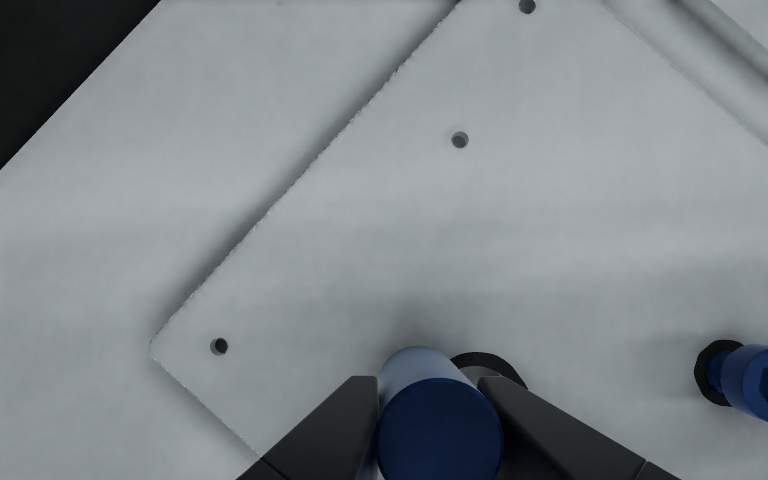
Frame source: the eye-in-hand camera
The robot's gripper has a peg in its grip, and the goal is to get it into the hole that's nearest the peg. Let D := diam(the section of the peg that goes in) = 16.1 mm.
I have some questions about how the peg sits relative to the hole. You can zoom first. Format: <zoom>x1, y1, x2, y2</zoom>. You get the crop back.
<zoom>250, 170, 560, 480</zoom>
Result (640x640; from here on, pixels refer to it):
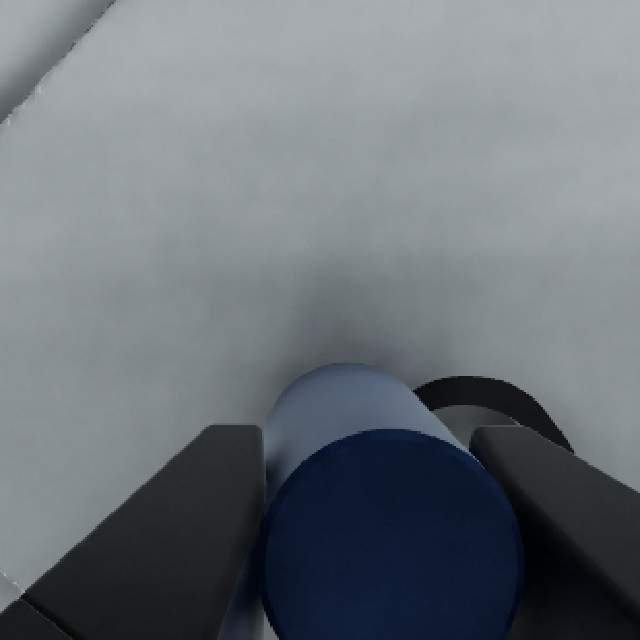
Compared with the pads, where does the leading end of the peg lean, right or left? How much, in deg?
right, 2 degrees
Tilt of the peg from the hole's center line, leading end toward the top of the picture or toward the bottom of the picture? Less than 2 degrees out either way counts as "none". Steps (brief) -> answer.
Leading end at (347,449)
30 mm back along its center line: (368,504)
If it were straight, that would be at (373,507)
The difference has a component of 2.9 px toward the top of the picture
At about 13.98 px/mm, that's 2.9 / 13.98 = 0.2 mm
Its rear end leans asin(0.2 / 30) = 0° that way
Final answer: none
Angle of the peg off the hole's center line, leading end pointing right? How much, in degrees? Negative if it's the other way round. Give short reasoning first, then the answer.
Leading end at (347,449)
30 mm back along its center line: (368,504)
If it were straight, that would be at (373,507)
The difference has a component of 4.7 px left
At about 13.78 px/mm, that's 4.7 / 13.78 = 0.3 mm
Its rear end leans asin(0.3 / 30) = 1° that way, so its leading end points right
Final answer: 1
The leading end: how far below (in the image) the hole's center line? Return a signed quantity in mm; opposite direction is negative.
-4.5
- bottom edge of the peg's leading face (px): (347,537)
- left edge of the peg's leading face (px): (260,449)
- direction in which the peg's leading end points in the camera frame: [0.00, 0.07, 1.00]
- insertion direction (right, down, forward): [-0.02, 0.06, 1.00]
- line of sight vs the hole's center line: 12 degrees
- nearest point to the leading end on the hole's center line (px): (464,498)
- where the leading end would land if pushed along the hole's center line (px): (347,448)
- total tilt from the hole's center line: 1 degree
